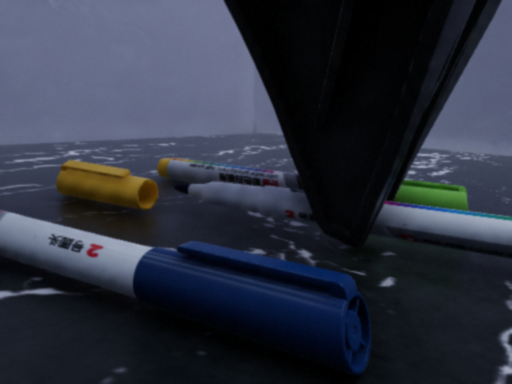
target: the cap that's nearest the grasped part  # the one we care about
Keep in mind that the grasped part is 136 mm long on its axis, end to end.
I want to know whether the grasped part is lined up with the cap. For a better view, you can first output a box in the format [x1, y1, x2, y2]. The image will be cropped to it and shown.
[90, 80, 250, 240]
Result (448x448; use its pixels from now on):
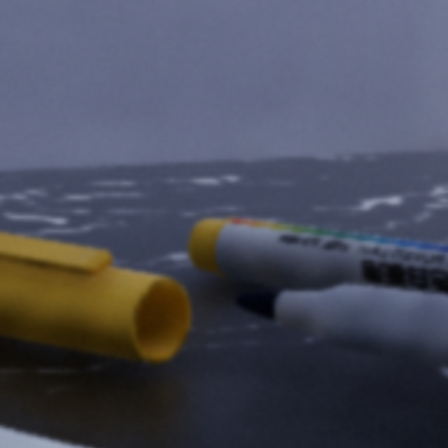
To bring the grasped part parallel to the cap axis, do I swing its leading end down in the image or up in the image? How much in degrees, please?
1° up
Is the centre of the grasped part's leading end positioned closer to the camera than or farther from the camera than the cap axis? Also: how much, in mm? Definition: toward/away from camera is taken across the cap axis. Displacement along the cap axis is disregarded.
9.5 mm farther
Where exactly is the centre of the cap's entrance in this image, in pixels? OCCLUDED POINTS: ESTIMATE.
(162, 321)
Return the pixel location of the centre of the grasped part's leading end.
(236, 300)
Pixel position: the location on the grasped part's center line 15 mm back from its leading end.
(332, 314)
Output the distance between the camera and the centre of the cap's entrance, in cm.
17.4 cm
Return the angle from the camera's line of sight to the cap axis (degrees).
49
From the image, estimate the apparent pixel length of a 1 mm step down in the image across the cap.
8.1
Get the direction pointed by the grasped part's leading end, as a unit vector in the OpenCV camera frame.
[-0.87, -0.12, 0.48]
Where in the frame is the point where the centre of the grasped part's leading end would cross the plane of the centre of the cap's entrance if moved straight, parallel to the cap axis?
(217, 296)
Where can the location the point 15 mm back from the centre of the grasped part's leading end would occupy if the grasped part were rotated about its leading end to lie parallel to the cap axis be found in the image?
(332, 316)
